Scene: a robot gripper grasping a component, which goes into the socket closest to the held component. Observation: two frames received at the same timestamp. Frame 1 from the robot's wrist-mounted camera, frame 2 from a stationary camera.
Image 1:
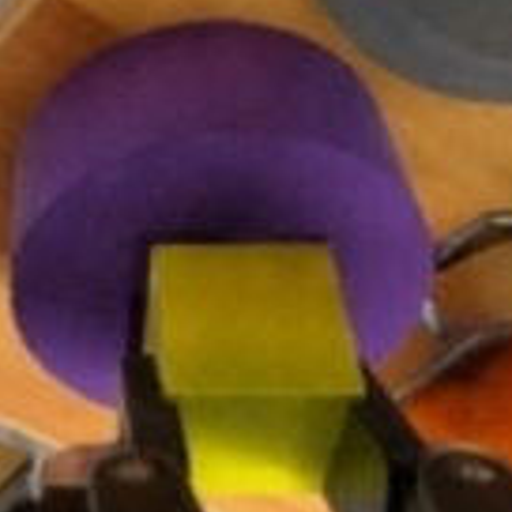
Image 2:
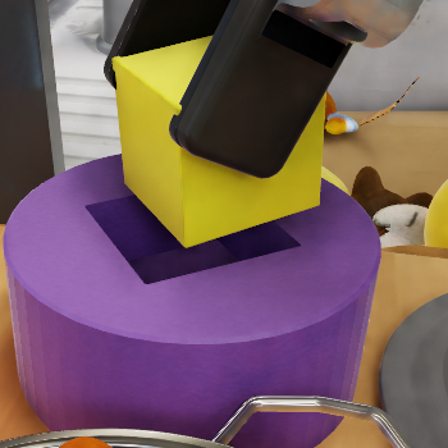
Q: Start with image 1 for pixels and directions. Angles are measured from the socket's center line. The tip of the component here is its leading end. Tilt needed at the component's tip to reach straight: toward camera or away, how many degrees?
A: Away, 5°
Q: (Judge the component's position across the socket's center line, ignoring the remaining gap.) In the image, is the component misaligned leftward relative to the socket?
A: No
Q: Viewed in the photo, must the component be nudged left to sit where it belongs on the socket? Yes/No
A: Yes
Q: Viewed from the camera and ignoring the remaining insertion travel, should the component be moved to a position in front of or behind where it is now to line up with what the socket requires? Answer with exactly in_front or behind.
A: behind
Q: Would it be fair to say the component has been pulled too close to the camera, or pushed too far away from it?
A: pulled
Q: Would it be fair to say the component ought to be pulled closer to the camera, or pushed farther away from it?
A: pushed
